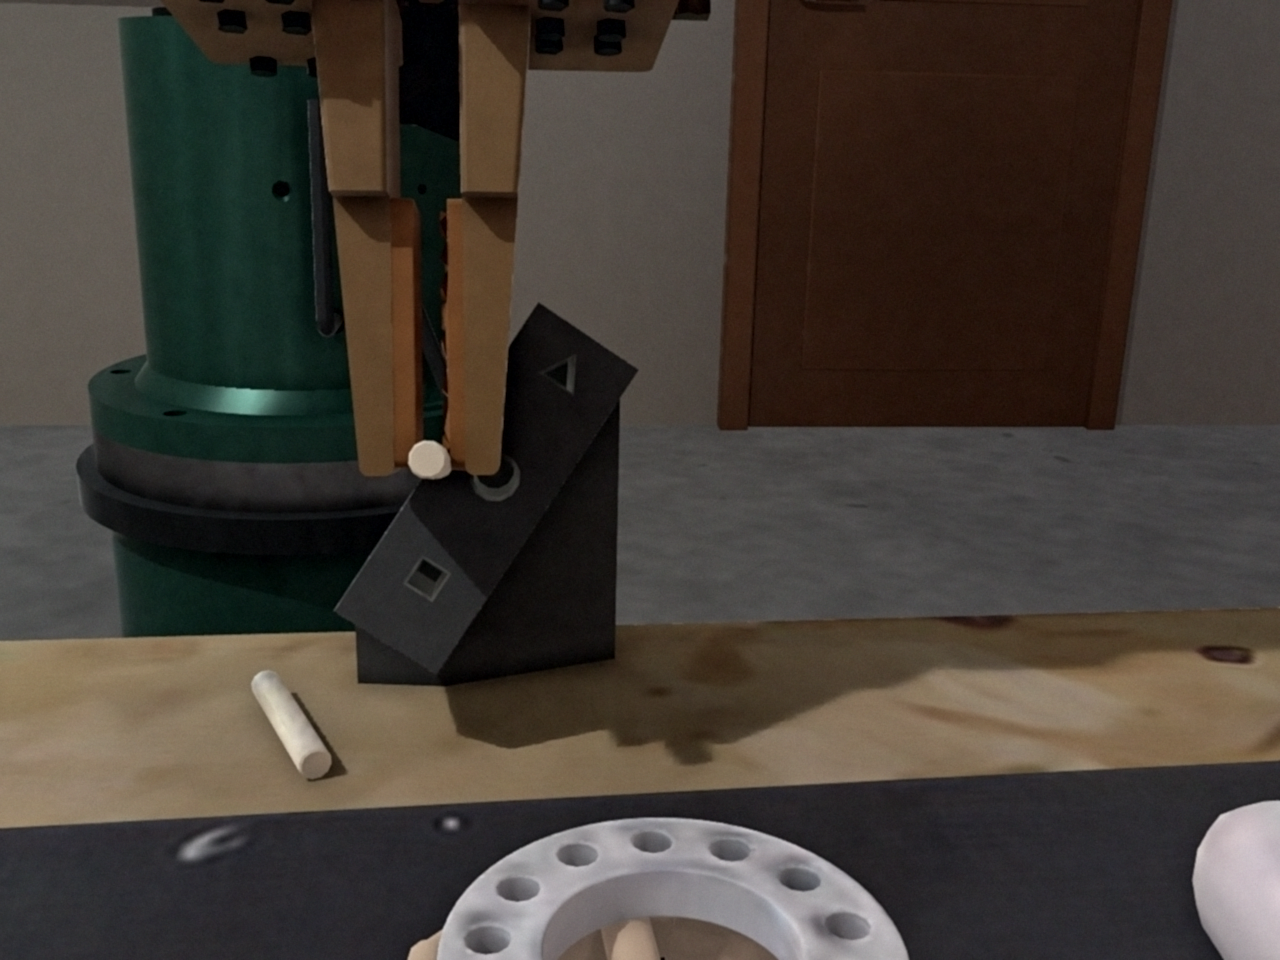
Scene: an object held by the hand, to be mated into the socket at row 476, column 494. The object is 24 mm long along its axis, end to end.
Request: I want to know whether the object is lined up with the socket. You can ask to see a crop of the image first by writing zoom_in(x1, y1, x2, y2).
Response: zoom_in(280, 320, 560, 600)
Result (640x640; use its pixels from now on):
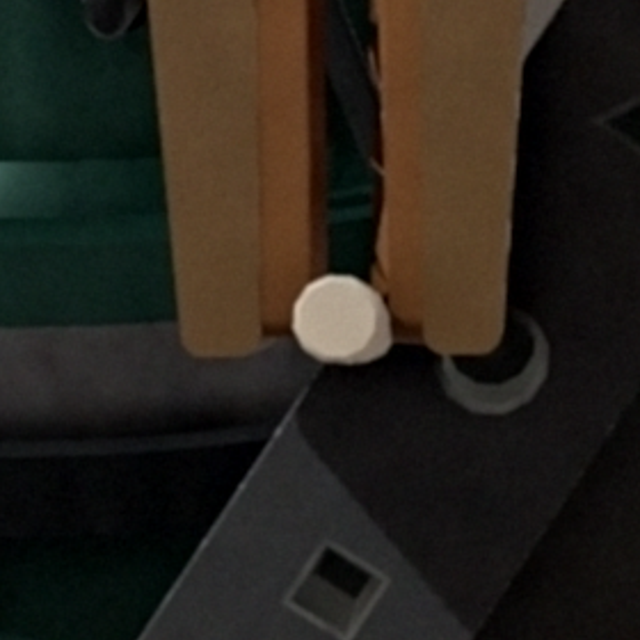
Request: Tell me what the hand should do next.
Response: Tilt the object's back end 5 degrees toward the bottom of the picture, pivoting on its leading end. Move the object 8.2 mm to the right and 2.2 mm toward the bottom of the picture. Then push it straight in.
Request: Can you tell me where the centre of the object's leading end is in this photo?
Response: [358, 323]
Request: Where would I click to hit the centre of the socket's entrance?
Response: [491, 357]
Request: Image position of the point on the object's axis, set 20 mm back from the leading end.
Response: [340, 320]
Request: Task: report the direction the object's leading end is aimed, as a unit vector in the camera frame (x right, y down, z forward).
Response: [-0.11, 0.00, 0.99]
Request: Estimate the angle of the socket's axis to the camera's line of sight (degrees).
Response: 5 degrees
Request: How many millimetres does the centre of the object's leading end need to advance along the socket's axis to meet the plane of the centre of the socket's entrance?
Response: Unclear from nearly end-on: probably 0 to 16 mm. A side view would settle it.
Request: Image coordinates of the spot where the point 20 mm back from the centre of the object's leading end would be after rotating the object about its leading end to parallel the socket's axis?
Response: [343, 348]
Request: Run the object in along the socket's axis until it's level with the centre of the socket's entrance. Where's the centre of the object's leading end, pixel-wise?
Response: [359, 323]
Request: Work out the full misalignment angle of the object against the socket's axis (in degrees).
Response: 5 degrees
